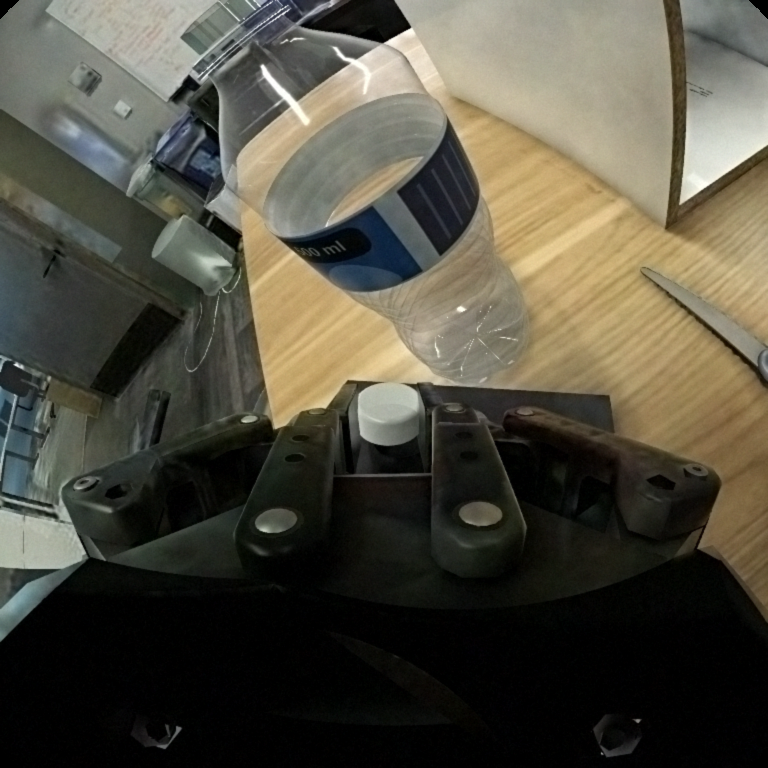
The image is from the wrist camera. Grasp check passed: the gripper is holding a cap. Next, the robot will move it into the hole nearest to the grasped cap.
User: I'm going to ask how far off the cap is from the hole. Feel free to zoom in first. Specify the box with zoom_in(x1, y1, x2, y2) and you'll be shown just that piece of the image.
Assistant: zoom_in(290, 350, 460, 520)
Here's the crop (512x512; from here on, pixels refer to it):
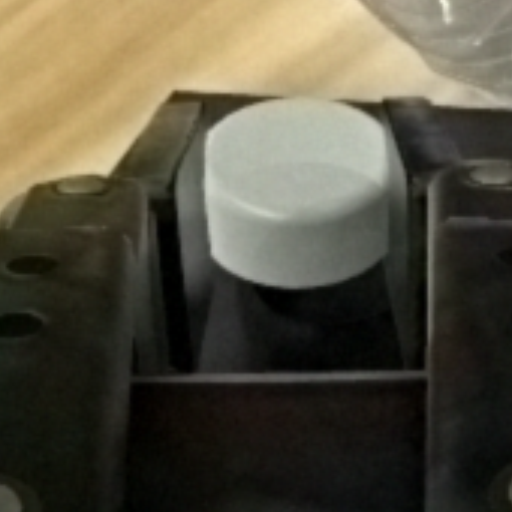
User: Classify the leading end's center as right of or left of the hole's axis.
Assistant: left
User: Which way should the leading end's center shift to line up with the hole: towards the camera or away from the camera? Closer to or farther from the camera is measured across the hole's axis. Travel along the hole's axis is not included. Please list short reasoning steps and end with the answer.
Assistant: Leading end at [299, 220], hole at [342, 256]
Gap along the axis ≈ 14.5 mm
Pushed straight in, it lands at [321, 299]
Its miss has a component of 36.2 px towards the camera
Scale that way ≈ 4.87 px/mm
Offset = 36.2 / 4.87 = 7.4 mm
Final answer: away
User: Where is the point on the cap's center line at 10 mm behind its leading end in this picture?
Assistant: [296, 157]
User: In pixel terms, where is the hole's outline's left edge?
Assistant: [252, 279]
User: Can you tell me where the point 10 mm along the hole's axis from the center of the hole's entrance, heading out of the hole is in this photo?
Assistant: [329, 203]
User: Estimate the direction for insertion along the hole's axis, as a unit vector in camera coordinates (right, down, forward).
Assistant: [0.21, 0.81, 0.55]
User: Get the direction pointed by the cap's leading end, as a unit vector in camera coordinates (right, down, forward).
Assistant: [0.04, 0.83, 0.55]
